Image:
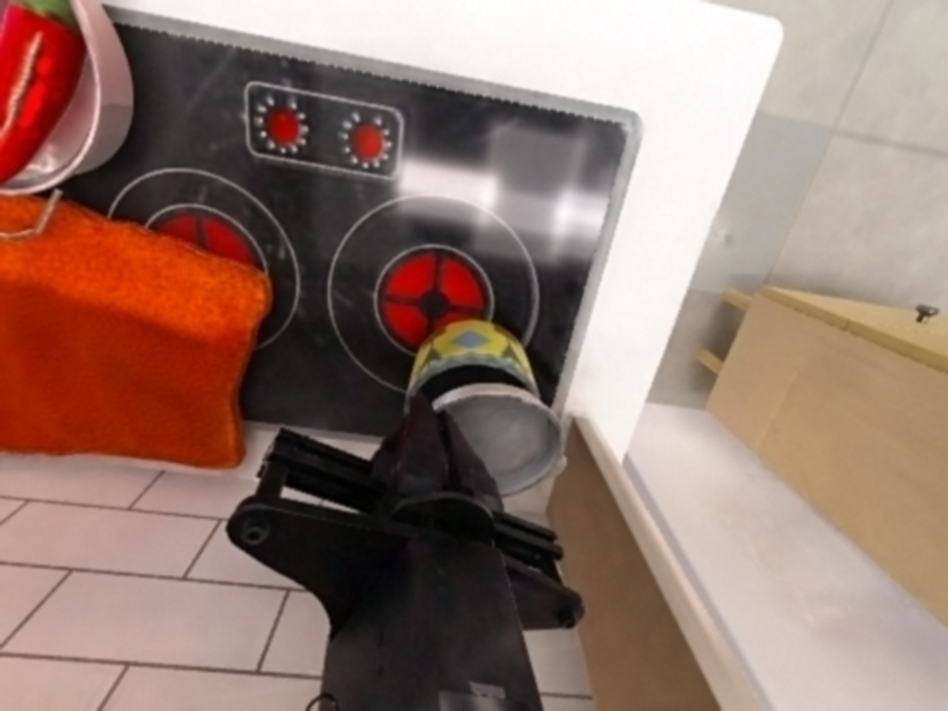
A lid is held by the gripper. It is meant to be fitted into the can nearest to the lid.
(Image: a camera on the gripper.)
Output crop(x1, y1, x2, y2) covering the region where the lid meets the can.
crop(330, 190, 640, 500)
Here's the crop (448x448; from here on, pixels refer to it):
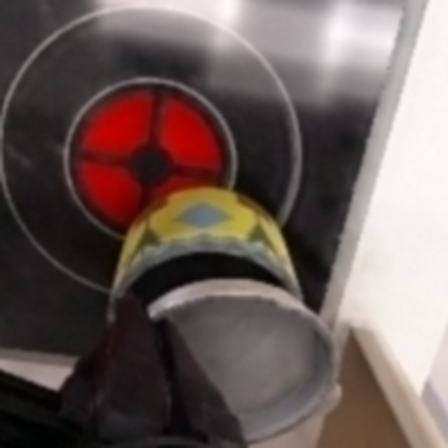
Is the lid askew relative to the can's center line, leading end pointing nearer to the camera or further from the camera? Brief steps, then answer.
If it were straight, the lid would be seen about 34° from end-on
It's seen about 47° from end-on
Its back end leans 47 - 34 = 13° further from the camera, so its leading end points nearer to the camera
Final answer: Nearer
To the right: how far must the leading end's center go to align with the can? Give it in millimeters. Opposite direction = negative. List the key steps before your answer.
Leading end at (223, 353), can at (207, 340)
Gap along the axis ≈ 6.6 mm
Pushed straight in, it lands at (222, 341)
Its miss has a component of 15.2 px to the right
Scale that way ≈ 3.27 px/mm
Offset = 15.2 / 3.27 = 4.6 mm
Final answer: -4.6
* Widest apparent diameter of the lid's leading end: 197 px
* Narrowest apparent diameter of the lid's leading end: 136 px
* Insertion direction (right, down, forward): [-0.02, -0.40, 0.92]
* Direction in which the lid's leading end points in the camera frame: [-0.05, -0.59, 0.80]
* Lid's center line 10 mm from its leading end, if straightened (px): (225, 374)
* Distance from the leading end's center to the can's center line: 4.7 mm
